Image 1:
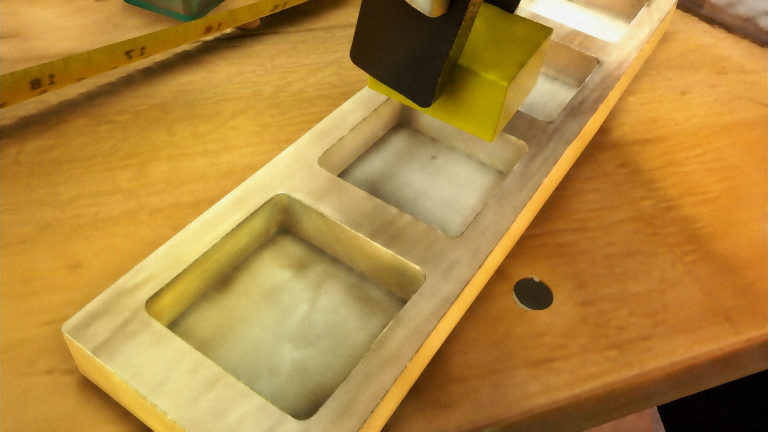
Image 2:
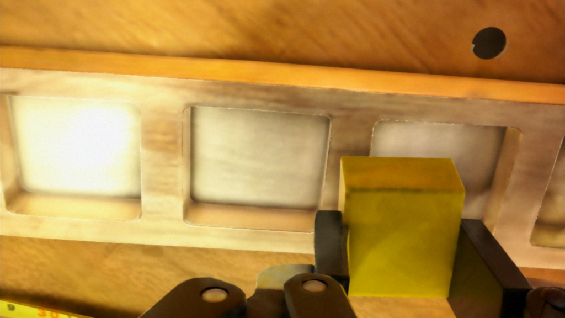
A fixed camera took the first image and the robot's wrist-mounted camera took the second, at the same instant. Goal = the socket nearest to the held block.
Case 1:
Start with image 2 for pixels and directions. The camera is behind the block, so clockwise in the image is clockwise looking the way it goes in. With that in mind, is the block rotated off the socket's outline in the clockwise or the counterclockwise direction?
It's rotated off in the counterclockwise direction.
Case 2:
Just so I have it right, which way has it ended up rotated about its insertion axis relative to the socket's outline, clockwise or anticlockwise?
Anticlockwise
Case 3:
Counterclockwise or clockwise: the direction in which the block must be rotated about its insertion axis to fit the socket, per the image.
clockwise
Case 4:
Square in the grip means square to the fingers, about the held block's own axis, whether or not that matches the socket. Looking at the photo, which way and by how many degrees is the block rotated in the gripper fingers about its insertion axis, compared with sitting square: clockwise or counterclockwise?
counterclockwise, 2.7°
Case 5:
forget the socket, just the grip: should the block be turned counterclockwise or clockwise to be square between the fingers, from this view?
clockwise
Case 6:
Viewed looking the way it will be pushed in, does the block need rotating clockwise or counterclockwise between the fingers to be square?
clockwise
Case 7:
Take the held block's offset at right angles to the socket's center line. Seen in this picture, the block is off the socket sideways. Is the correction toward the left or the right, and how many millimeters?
Toward the right, 13.5 mm
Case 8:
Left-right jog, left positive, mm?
-13.5 mm
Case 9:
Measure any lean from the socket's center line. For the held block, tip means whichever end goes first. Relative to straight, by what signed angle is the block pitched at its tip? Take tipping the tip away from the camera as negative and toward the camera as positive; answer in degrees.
-1.5°
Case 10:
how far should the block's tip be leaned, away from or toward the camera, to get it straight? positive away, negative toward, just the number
-1.5°
